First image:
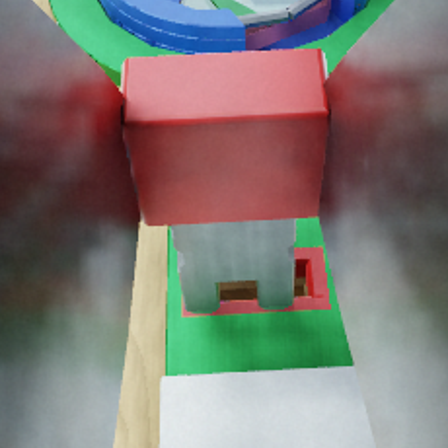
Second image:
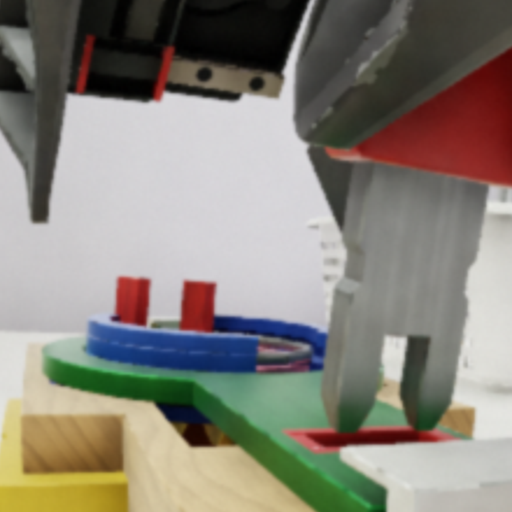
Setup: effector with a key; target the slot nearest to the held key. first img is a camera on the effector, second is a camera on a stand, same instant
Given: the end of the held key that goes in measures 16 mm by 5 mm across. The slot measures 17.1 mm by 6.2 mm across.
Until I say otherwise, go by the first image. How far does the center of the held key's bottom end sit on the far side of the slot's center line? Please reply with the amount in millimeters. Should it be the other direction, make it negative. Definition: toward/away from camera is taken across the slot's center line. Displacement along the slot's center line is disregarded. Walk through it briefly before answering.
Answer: The first image: bottom at (239, 305), slot at (254, 280)
The second image: bottom at (382, 429), slot at (376, 437)
Let g be the gap along the axis, d the offset away from the first image's camera, and s the offset to the right in the first image
s ≈ -2.6 mm
In the first image it looks -3.6 mm out along the axis: 0.57 g + 0.82 d + 0.01 s = -3.6
In the second image it looks 1.0 mm out along the axis: 0.97 g + 0.2 d + 0.11 s = 1.0
Solving: g = 2.6 mm, d = -6.2 mm
=> -6.2

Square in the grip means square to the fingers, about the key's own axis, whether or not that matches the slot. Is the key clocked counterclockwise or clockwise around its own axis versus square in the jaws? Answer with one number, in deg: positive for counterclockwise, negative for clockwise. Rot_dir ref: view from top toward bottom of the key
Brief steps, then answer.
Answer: Across its bottom, its midline runs from (191, 307) to (286, 302)
Square in the fingers, that would run from (191, 307) to (286, 302)
So it's rolled about 0°
=> 0

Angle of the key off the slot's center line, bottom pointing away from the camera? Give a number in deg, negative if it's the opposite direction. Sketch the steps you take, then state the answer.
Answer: If it were straight, the key would be seen about 33° from end-on
It's seen about 26° from end-on
Its top leans 33 - 26 = 7° toward the camera, so its bottom points away from the camera
=> 7

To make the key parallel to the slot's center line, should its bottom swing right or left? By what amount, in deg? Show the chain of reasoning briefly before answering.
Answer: Bottom at (239, 305)
50 mm back along its center line: (225, 95)
If it were straight, that would be at (221, 55)
The difference has a component of 2.2 px right
At about 9.18 px/mm, that's 2.2 / 9.18 = 0.2 mm
Its top leans asin(0.2 / 50) = 0° that way
=> 0 deg

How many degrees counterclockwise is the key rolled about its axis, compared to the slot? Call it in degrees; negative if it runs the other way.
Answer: 0

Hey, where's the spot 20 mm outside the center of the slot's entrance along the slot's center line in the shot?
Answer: (250, 200)

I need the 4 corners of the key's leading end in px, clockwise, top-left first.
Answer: (191, 297), (285, 292), (287, 312), (192, 317)

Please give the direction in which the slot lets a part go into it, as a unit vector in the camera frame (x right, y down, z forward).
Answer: [0.03, 0.68, 0.74]

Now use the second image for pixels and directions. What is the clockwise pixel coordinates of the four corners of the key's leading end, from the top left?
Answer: (324, 426), (425, 423), (439, 432), (335, 436)

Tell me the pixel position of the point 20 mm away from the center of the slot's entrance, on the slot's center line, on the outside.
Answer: (389, 286)

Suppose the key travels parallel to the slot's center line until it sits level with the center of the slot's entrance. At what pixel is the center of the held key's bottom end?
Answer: (381, 449)

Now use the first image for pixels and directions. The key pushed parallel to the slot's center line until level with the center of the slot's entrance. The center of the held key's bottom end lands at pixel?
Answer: (239, 314)

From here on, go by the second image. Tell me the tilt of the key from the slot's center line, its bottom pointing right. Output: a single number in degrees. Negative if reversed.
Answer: -4

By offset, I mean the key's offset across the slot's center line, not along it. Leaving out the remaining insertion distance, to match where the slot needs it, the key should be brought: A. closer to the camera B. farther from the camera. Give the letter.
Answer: B

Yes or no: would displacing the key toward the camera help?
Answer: No
